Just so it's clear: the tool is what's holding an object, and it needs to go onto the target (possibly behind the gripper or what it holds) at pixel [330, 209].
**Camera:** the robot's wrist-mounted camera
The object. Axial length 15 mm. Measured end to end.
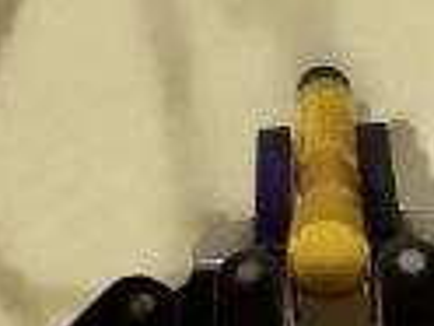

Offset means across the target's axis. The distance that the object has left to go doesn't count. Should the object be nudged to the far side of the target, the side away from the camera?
No

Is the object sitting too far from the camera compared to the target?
Yes

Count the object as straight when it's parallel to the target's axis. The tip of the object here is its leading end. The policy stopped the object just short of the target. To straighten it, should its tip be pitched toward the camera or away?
Its tip should be pitched toward the camera.

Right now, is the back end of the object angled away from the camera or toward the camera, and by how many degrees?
Toward the camera, 9 degrees
